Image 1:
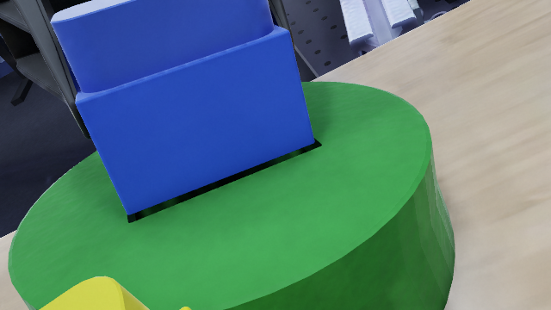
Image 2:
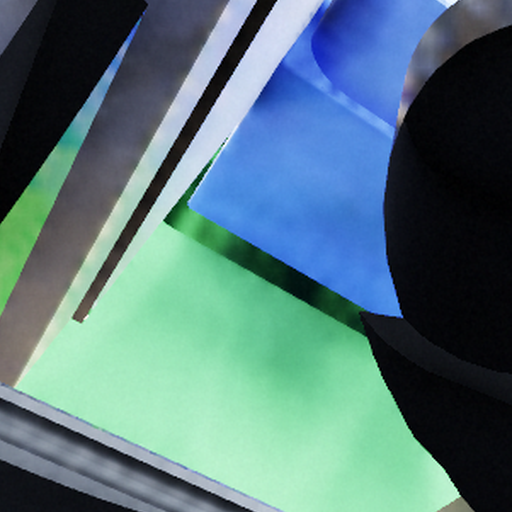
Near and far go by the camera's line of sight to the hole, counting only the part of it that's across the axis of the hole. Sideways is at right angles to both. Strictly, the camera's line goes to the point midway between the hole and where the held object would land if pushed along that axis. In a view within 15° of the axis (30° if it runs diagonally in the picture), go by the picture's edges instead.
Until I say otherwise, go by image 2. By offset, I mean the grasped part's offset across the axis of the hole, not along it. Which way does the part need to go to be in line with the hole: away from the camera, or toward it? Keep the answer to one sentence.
It needs to go toward the camera.
